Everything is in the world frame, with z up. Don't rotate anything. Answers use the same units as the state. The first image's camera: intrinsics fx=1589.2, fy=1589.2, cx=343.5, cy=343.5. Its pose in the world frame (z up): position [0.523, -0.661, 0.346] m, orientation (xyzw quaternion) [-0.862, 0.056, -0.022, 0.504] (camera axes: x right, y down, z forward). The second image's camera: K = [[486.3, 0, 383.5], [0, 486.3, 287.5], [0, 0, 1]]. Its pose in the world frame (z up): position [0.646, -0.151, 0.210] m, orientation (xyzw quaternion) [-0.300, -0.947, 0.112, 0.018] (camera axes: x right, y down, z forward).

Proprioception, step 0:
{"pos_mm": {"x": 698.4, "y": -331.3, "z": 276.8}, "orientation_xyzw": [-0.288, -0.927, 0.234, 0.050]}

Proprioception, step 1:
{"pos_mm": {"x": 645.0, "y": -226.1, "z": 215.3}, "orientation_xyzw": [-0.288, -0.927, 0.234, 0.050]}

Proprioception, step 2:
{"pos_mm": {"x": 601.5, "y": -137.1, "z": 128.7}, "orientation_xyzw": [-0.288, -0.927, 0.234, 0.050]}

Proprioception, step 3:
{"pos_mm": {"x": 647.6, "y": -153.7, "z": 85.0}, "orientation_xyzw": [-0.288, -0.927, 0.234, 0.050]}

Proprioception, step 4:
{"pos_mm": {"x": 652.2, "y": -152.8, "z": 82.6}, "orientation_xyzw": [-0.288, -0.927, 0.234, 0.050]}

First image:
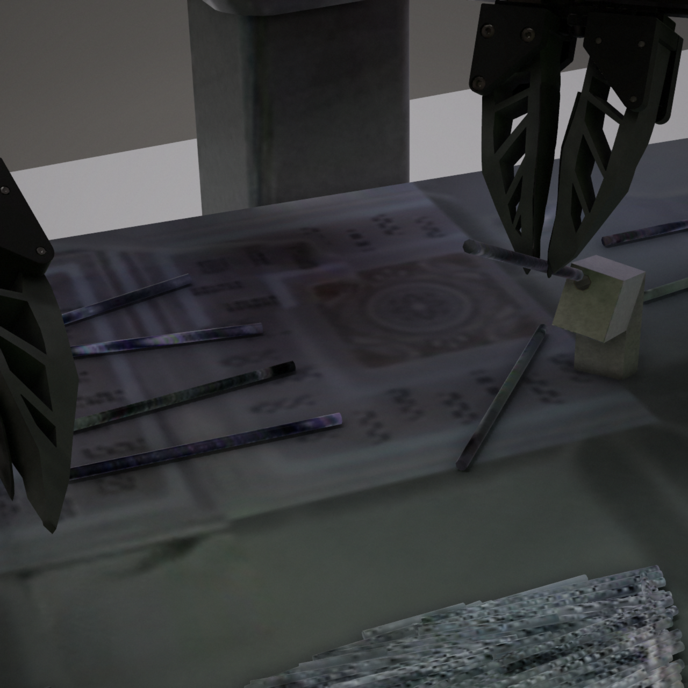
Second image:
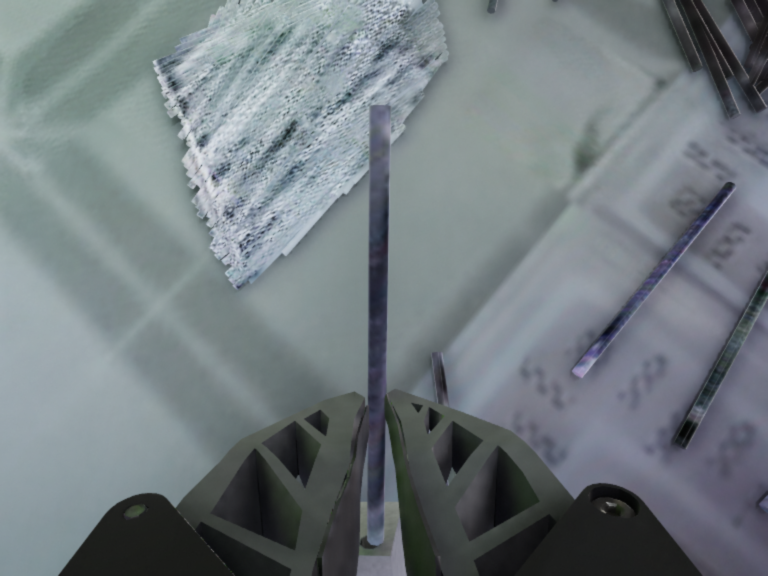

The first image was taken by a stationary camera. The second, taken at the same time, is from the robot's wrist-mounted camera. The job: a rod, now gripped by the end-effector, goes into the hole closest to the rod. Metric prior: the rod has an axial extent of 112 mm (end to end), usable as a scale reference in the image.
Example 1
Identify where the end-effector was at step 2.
{"x": 601.5, "y": -137.1, "z": 128.7}
